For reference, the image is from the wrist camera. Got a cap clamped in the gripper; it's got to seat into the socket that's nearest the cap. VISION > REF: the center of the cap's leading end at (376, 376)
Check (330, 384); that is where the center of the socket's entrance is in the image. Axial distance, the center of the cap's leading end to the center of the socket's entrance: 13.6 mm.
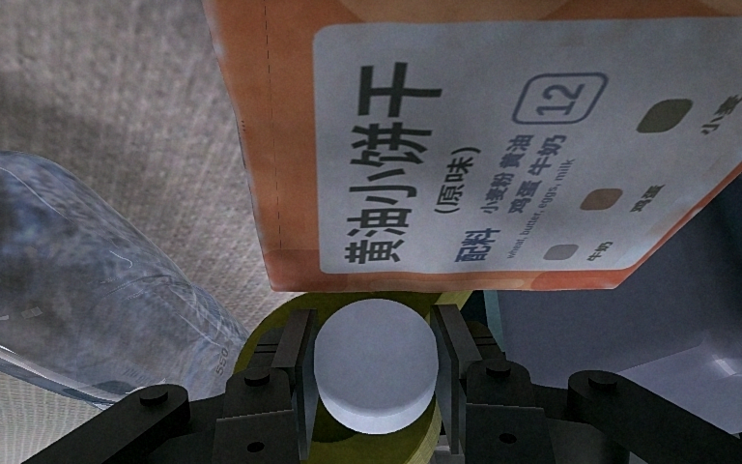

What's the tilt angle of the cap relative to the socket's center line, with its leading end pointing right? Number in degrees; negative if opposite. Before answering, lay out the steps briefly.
Leading end at (376, 376)
10 mm back along its center line: (375, 360)
If it were straight, that would be at (370, 366)
The difference has a component of 5.1 px right
At about 3.88 px/mm, that's 5.1 / 3.88 = 1.3 mm
Its back end leans asin(1.3 / 10) = 7° that way, so its leading end points left
Answer: -7
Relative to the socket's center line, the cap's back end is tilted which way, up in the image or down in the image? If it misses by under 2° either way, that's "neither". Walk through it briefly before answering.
Leading end at (376, 376)
10 mm back along its center line: (375, 360)
If it were straight, that would be at (370, 366)
The difference has a component of 5.6 px up in the image
At about 3.86 px/mm, that's 5.6 / 3.86 = 1.5 mm
Its back end leans asin(1.5 / 10) = 9° that way, so its leading end points down in the image
Answer: up
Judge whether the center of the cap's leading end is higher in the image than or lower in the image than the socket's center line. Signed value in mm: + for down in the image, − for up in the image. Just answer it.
1.9
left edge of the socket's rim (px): (276, 386)
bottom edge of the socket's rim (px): (328, 442)
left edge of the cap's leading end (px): (317, 375)
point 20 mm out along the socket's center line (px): (314, 365)
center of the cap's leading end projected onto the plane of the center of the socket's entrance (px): (383, 388)
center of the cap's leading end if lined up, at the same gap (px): (319, 371)
